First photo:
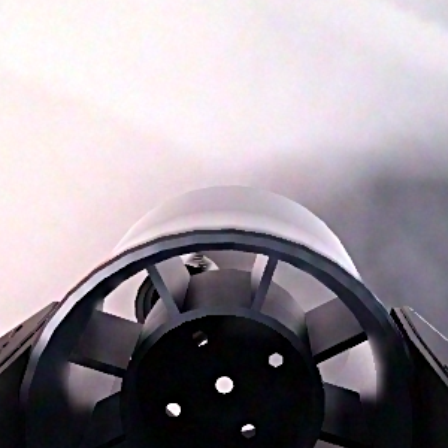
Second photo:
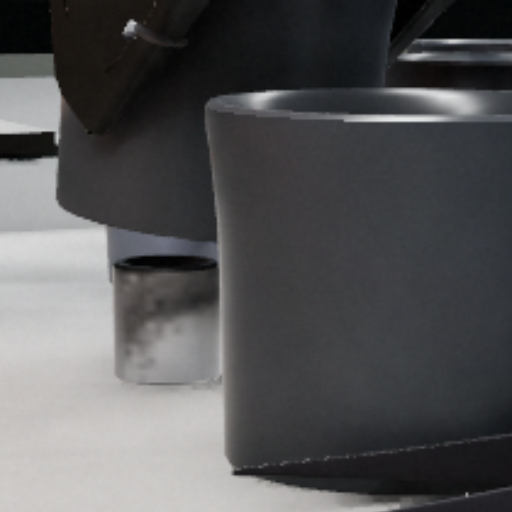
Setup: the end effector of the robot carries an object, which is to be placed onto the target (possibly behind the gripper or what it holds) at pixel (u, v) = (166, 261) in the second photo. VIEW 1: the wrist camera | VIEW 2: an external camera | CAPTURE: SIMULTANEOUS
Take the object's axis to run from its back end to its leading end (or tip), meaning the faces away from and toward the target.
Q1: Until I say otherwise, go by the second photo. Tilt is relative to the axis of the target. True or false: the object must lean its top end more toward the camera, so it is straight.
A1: False

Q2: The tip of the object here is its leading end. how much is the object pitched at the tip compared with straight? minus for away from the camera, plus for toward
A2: -3.7°

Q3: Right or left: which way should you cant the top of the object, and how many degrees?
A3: Left, 5.4 degrees

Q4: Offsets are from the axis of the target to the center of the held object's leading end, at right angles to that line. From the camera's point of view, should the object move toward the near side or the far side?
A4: Toward the near side.

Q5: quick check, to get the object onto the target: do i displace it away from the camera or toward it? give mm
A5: toward the camera, 7.9 mm

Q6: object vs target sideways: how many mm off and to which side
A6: 7.6 mm, right

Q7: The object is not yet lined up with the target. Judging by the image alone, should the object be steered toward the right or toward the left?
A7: Toward the left

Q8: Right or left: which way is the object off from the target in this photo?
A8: It's off to the right.
